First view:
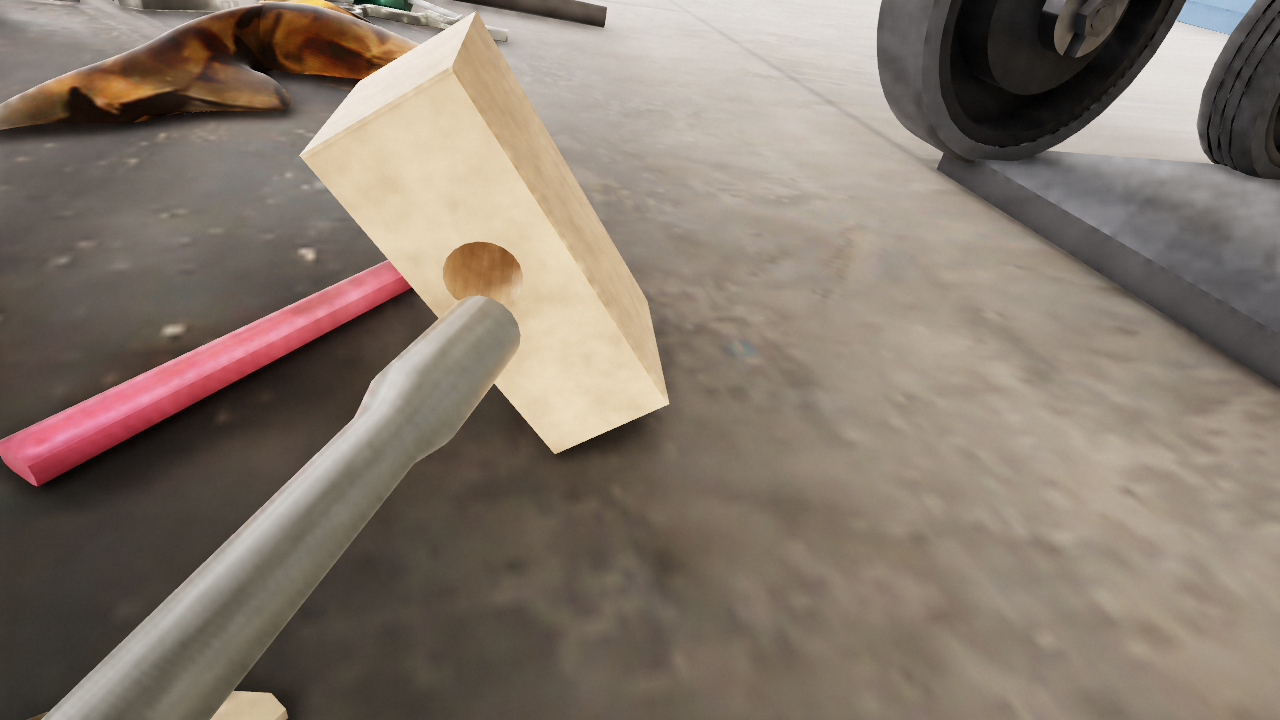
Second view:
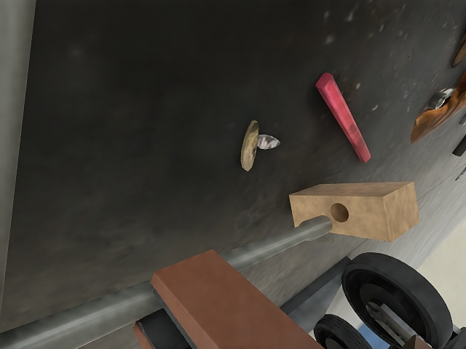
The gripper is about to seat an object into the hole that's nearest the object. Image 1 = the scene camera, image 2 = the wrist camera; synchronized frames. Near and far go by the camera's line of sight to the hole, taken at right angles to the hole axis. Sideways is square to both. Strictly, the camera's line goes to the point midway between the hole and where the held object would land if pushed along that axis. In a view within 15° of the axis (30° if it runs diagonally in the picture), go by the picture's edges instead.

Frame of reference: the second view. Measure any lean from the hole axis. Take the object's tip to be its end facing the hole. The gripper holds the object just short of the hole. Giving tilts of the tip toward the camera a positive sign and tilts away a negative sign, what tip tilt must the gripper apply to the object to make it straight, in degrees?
+19°

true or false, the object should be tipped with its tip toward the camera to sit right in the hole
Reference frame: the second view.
true

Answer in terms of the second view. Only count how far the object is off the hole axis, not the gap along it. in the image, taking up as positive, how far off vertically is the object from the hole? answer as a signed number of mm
-3 mm

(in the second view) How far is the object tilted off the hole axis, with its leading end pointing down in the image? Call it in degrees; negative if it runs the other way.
2

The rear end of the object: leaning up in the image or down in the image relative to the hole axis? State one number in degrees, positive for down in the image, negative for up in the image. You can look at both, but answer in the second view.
-2
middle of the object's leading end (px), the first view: (483, 331)
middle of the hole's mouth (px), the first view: (483, 276)
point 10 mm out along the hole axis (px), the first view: (479, 302)
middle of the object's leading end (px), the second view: (323, 224)
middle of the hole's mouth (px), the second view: (339, 212)
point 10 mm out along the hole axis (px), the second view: (332, 216)
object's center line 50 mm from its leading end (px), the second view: (293, 236)
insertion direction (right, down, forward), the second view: [0.81, -0.20, 0.55]
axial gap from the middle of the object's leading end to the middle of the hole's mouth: 23 mm
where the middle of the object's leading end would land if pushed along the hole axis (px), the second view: (340, 215)
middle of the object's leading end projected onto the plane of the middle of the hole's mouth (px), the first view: (491, 269)
